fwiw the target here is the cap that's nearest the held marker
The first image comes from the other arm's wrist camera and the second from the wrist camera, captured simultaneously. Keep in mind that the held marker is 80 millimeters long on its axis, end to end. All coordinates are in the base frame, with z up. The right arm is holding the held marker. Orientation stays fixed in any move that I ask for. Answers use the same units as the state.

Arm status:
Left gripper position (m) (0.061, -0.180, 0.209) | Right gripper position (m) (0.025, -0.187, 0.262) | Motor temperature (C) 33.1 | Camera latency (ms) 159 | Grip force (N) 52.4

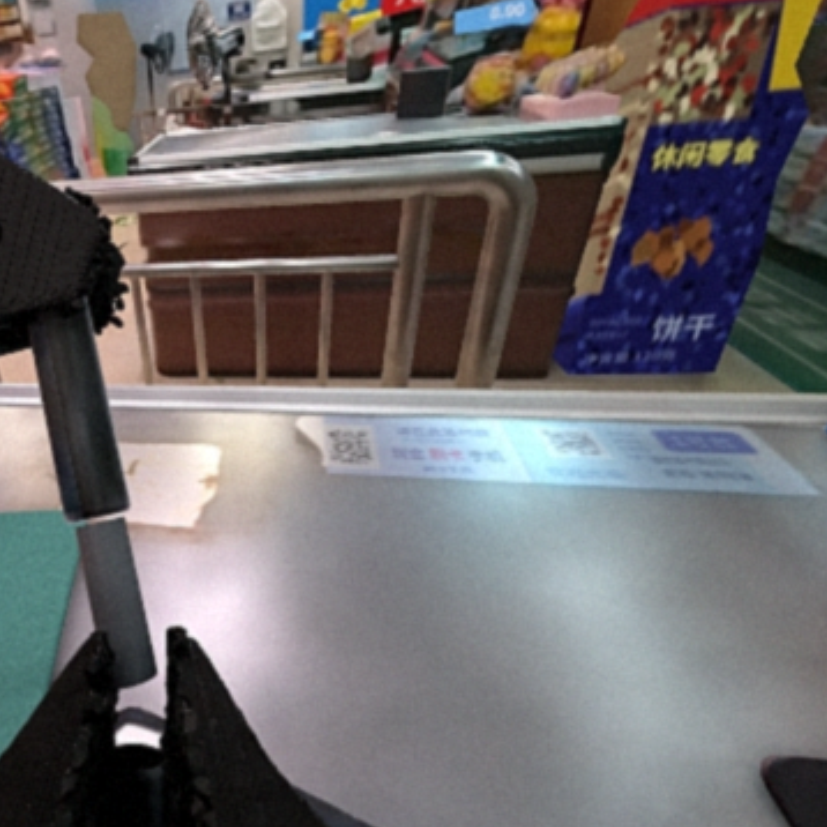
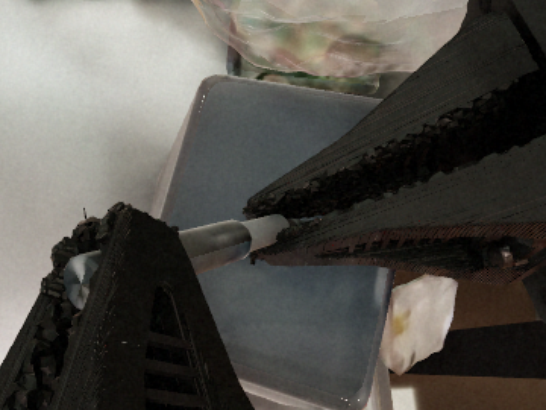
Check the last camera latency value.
159 ms
